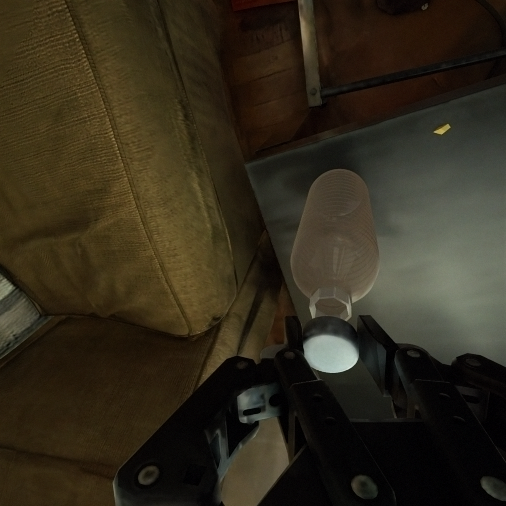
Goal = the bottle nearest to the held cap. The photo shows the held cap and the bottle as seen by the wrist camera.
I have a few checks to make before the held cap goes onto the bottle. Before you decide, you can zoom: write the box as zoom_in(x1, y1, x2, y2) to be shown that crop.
zoom_in(260, 270, 360, 370)
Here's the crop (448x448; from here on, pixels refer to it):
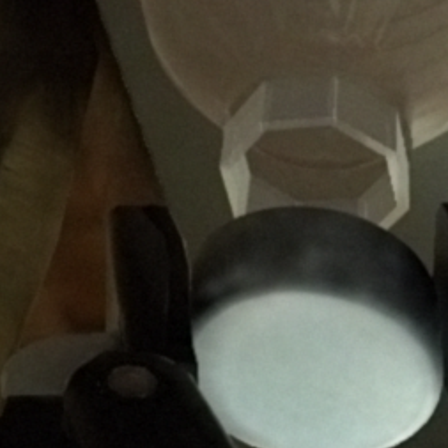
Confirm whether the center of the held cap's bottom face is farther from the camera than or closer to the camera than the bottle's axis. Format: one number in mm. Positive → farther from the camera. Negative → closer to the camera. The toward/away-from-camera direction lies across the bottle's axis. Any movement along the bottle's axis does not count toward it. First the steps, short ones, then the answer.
Leading end at (307, 296), bottle at (313, 187)
Gap along the axis ≈ 17.6 mm
Pushed straight on, it lands at (312, 198)
Its miss has a component of 10.9 px farther from the camera
Scale that way ≈ 5.72 px/mm
Offset = 10.9 / 5.72 = 1.9 mm
So: 1.9
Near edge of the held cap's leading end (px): (312, 203)
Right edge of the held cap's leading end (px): (437, 310)
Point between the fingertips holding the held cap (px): (301, 277)
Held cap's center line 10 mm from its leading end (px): (305, 359)
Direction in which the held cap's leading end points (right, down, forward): [0.23, -0.51, 0.83]
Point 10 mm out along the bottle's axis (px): (310, 241)
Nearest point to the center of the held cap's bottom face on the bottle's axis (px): (308, 284)
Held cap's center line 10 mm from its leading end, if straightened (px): (304, 359)
